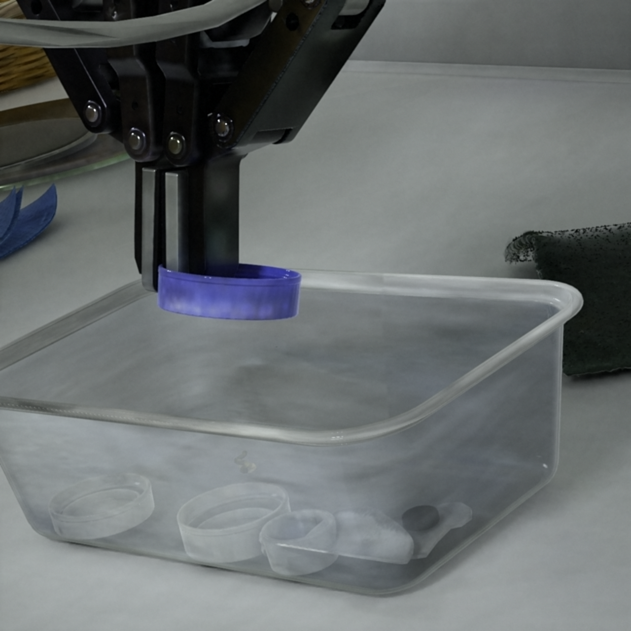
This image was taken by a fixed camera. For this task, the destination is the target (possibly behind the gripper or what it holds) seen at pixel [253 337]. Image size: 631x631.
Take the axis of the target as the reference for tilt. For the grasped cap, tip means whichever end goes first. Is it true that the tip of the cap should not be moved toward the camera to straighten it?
Yes

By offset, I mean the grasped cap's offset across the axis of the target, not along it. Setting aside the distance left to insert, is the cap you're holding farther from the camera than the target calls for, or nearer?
Nearer

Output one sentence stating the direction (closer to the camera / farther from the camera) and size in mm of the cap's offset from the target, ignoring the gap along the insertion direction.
The cap is 3.1 mm closer to the camera.

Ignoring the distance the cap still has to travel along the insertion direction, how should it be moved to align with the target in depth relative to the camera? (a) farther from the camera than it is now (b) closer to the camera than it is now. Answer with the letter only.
a

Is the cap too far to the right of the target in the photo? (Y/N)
N

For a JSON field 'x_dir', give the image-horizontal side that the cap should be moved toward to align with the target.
right

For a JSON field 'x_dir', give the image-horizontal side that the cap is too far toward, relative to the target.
left

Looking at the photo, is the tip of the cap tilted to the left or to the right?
To the left.

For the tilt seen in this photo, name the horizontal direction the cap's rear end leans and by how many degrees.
Right, 15°
